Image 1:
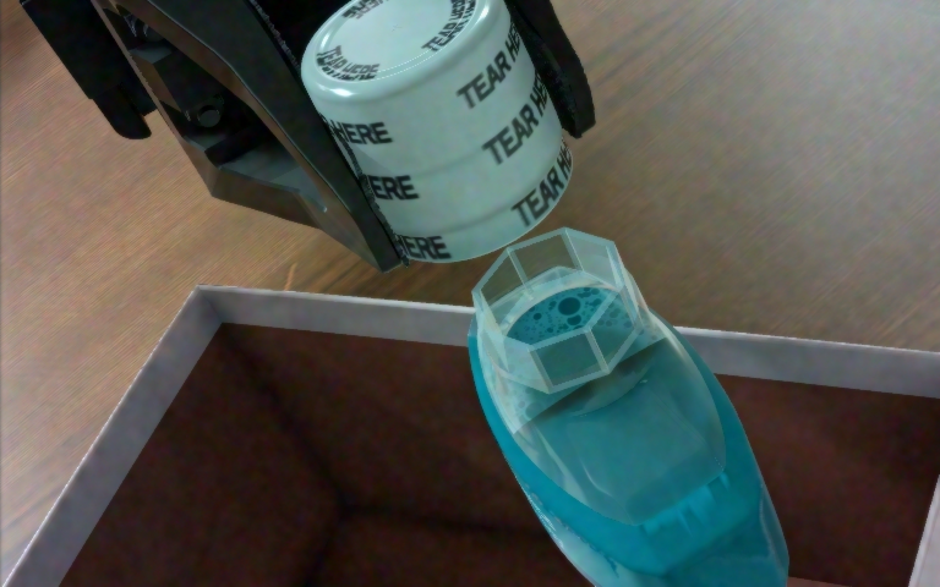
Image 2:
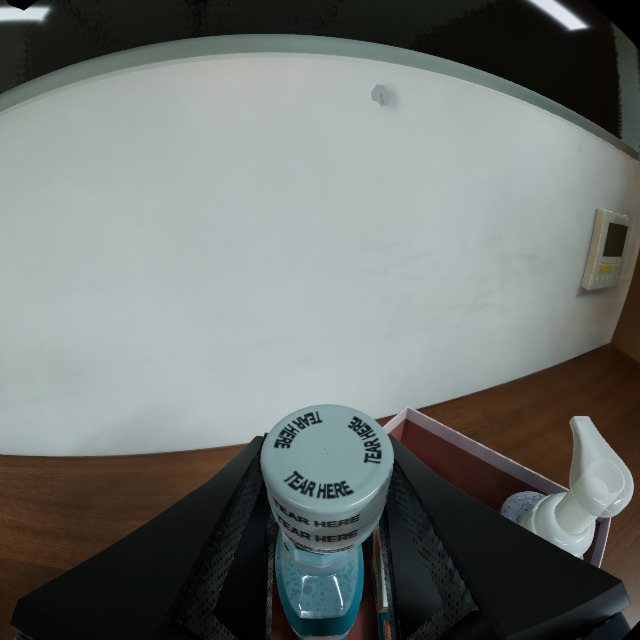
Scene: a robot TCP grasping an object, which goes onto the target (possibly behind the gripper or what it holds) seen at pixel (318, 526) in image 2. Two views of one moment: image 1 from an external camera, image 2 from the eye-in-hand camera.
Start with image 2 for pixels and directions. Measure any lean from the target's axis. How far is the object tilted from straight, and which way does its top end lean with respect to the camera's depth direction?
6 degrees, top end toward the camera
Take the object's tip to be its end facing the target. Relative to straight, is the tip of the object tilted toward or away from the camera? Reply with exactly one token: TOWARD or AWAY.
AWAY
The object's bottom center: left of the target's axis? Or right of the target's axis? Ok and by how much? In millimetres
Right, 3.2 mm
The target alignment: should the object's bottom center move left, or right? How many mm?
Left, 3.2 mm
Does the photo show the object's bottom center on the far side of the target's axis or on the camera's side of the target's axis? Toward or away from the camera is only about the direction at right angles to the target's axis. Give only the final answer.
Camera's side
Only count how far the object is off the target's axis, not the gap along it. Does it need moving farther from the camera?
Yes.
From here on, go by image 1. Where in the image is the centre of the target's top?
(546, 287)
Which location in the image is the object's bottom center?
(478, 196)
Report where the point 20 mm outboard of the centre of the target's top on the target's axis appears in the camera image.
(506, 202)
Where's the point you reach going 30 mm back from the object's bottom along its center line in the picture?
(402, 40)
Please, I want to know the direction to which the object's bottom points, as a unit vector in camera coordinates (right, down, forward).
[0.36, 0.71, 0.60]
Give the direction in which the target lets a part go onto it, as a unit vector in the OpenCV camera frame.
[0.34, 0.65, 0.68]
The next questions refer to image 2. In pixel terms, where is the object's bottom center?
(327, 507)
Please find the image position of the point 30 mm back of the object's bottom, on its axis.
(327, 456)
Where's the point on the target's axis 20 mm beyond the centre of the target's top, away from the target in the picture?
(317, 500)
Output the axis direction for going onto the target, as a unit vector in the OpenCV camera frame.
[0.01, 0.89, 0.46]
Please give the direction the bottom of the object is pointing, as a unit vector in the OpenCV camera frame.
[0.02, 0.84, 0.55]
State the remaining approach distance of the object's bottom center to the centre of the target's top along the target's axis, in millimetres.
21.1 mm
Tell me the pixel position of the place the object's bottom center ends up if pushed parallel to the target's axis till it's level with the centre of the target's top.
(327, 534)
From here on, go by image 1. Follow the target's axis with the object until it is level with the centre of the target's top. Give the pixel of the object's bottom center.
(521, 285)
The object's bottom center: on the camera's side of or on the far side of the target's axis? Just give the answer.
Far side
